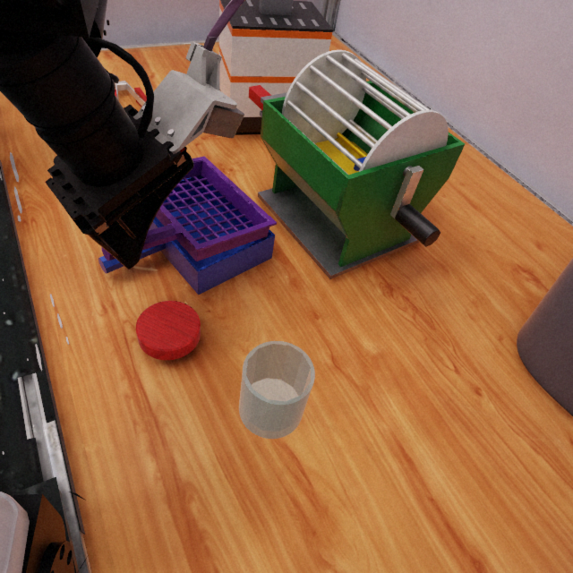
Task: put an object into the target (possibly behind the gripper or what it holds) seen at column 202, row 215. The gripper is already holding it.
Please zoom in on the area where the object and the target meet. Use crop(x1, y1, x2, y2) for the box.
crop(100, 140, 360, 400)
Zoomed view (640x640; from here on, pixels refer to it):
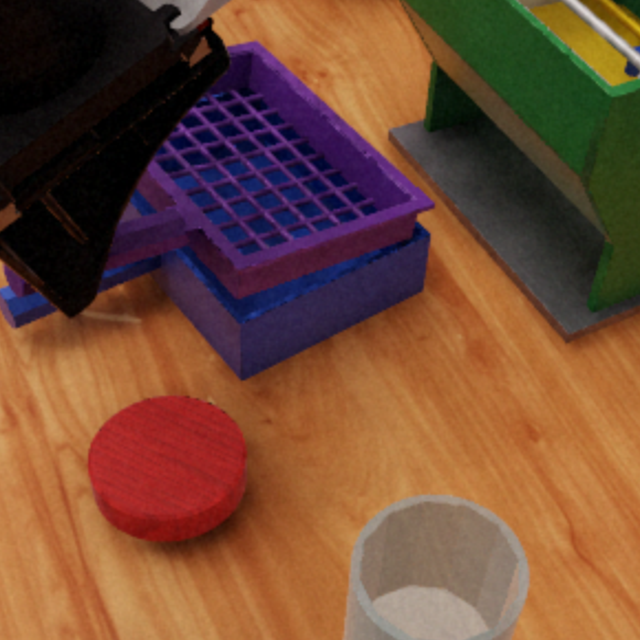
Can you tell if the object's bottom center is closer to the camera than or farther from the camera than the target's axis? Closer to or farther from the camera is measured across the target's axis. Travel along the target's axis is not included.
closer
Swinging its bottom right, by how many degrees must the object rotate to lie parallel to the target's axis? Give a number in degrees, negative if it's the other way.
+7
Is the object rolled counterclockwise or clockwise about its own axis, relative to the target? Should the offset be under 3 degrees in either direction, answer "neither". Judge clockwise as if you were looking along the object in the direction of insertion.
neither
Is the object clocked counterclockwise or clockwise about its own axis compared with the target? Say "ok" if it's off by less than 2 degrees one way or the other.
ok
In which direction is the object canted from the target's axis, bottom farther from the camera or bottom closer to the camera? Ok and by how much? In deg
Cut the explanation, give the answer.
closer, 3 degrees
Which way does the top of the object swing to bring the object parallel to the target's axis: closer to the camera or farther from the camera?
closer
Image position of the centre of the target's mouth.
(251, 187)
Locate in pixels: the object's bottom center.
(244, 180)
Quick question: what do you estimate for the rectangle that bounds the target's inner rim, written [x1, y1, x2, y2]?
[83, 81, 423, 318]
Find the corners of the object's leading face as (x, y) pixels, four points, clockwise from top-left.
(76, 123), (249, 84), (411, 237), (236, 300)
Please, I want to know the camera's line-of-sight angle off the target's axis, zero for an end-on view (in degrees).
50 degrees
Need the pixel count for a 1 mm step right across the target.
2.2
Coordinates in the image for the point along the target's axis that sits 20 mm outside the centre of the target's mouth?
(251, 153)
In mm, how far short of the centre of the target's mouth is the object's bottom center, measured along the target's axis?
9 mm
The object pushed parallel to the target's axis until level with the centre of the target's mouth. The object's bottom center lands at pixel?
(244, 195)
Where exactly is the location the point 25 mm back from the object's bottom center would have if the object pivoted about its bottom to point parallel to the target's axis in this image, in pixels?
(243, 136)
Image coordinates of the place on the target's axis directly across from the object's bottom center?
(251, 172)
